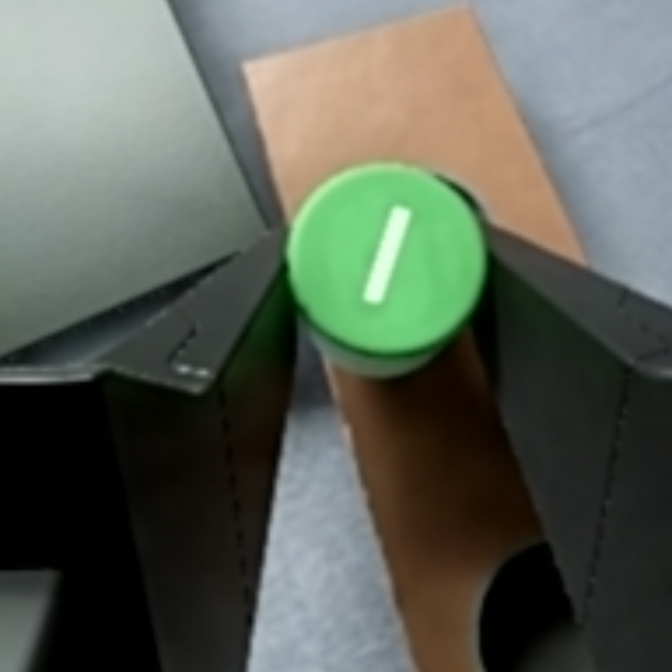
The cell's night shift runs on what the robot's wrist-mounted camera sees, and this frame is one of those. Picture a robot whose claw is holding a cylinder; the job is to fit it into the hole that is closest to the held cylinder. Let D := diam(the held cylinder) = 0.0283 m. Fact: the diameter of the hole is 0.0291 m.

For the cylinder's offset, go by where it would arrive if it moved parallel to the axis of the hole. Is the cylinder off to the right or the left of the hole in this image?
The left
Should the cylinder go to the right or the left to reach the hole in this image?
The right
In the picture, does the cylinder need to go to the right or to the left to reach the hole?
It needs to go to the right.
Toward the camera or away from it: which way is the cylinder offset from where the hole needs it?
Toward
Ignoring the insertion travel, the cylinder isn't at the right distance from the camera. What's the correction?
Move it farther from the camera.
